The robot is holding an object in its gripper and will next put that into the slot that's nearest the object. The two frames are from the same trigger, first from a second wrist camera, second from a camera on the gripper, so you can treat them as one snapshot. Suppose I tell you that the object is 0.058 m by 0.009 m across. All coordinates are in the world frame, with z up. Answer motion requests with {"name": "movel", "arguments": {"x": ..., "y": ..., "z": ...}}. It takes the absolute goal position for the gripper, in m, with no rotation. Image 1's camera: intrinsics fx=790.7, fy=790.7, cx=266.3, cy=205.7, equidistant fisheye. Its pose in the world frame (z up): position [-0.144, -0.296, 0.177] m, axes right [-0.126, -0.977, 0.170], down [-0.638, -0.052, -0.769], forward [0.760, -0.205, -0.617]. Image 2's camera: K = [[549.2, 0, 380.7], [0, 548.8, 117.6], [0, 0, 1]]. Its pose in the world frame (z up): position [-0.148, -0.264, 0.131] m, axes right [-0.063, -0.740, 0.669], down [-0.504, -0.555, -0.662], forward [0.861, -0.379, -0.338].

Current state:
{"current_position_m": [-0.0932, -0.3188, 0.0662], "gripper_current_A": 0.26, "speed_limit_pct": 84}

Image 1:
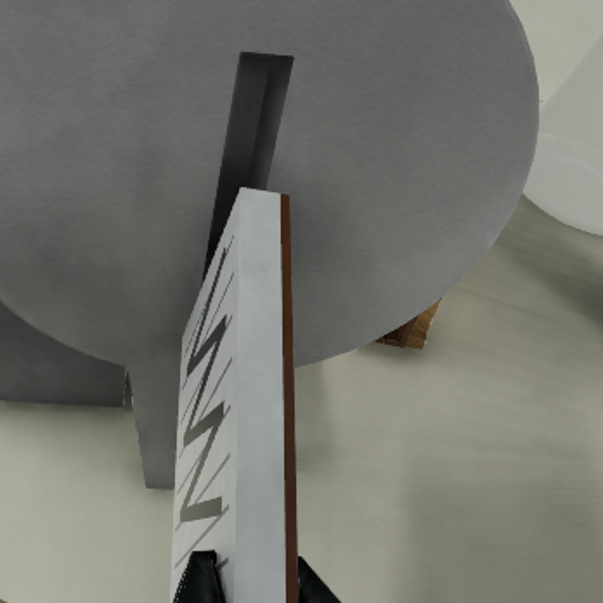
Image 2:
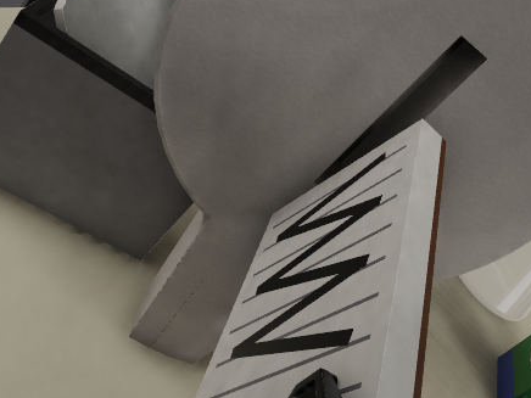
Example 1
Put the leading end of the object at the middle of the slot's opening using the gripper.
{"name": "movel", "arguments": {"x": -0.0840, "y": -0.3201, "z": 0.0832}}

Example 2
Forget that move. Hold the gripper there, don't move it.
{"name": "movel", "arguments": {"x": -0.0932, "y": -0.3188, "z": 0.0662}}

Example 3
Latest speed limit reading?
84%
